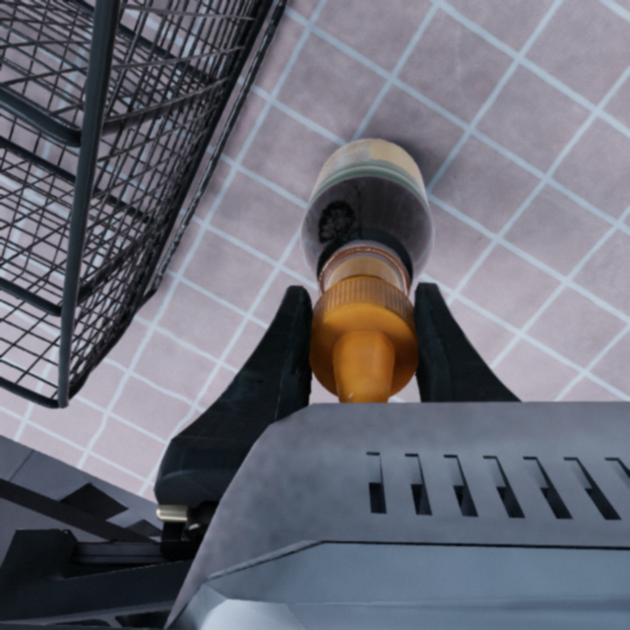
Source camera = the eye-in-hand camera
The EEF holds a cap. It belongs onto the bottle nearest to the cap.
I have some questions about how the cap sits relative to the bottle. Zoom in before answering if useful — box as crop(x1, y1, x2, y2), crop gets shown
crop(260, 250, 500, 490)
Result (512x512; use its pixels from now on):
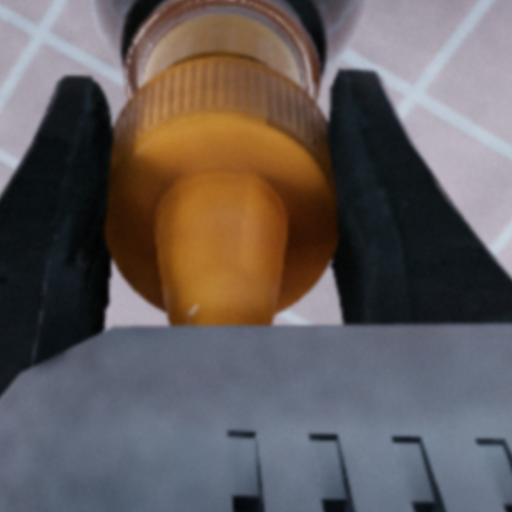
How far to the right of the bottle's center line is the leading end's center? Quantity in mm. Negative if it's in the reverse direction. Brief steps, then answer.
Leading end at (220, 164), bottle at (219, 130)
Gap along the axis ≈ 13.8 mm
Pushed straight on, it lands at (223, 121)
Its miss has a component of 3.5 px to the right
Scale that way ≈ 6.76 px/mm
Offset = 3.5 / 6.76 = 0.5 mm
Final answer: 0.5
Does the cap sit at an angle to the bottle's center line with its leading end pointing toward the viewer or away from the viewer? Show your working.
Leading end at (220, 164)
30 mm back along its center line: (219, 264)
If it were straight, that would be at (214, 280)
The difference has a component of 15.9 px toward the viewer
At about 7.24 px/mm, that's 15.9 / 7.24 = 2.2 mm
Its tail end leans asin(2.2 / 30) = 4° that way, so its leading end points away from the viewer
Final answer: Away
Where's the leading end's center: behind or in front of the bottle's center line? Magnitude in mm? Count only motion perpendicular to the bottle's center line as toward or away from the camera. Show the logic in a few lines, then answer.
Leading end at (220, 164), bottle at (219, 130)
Gap along the axis ≈ 13.8 mm
Pushed straight on, it lands at (223, 121)
Its miss has a component of 9.4 px toward the viewer
Scale that way ≈ 6.08 px/mm
Offset = 9.4 / 6.08 = 1.5 mm
Final answer: 1.5 mm in front
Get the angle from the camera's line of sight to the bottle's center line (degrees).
26
